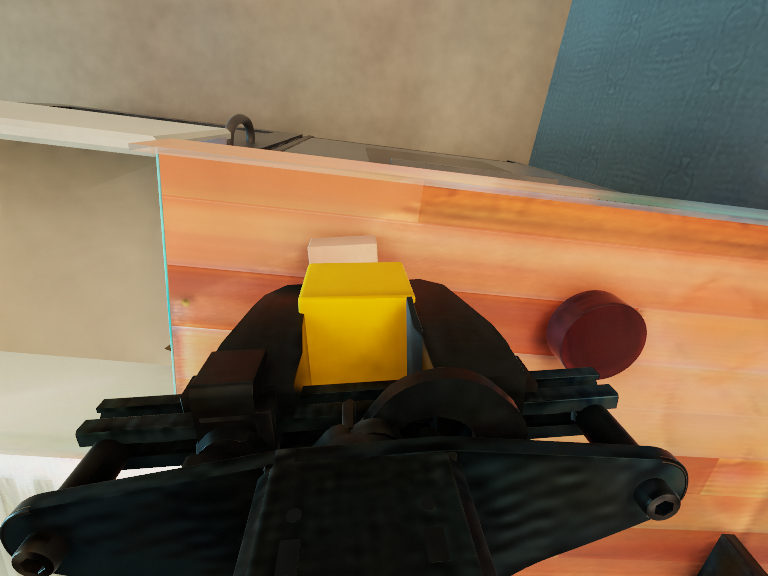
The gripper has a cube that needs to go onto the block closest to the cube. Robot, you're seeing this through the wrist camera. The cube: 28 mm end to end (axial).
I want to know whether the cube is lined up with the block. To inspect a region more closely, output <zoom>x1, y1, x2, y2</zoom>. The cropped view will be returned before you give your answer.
<zoom>240, 100, 500, 360</zoom>
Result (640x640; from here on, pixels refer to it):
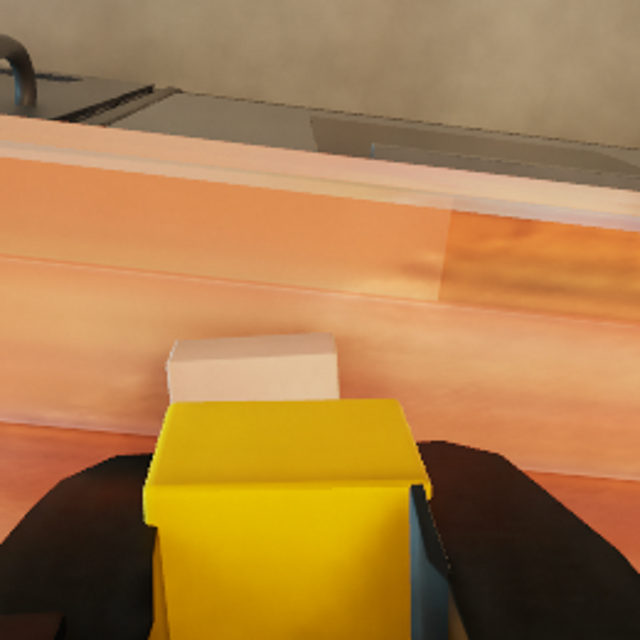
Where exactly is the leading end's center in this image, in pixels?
[286, 504]
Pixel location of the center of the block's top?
[258, 438]
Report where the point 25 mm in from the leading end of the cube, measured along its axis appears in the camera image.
[290, 598]
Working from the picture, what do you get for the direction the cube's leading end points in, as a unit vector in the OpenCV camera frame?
[-0.07, -0.36, 0.93]
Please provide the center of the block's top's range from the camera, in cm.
17.7 cm
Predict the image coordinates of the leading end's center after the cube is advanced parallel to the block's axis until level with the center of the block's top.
[288, 391]
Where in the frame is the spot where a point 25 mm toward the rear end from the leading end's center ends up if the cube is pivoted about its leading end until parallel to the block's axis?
[285, 603]
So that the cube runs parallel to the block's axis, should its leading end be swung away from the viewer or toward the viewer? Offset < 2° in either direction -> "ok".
ok
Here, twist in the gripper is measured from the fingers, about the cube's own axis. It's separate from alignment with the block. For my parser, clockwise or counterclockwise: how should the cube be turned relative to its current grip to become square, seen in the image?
counterclockwise
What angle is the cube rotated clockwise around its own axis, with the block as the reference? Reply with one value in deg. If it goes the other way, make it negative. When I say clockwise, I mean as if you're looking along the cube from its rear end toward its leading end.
2.8
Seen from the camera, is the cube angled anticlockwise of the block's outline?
No
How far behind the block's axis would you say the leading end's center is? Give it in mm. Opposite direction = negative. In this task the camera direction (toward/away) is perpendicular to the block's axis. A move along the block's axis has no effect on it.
-9
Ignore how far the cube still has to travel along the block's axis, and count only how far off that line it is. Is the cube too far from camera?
No
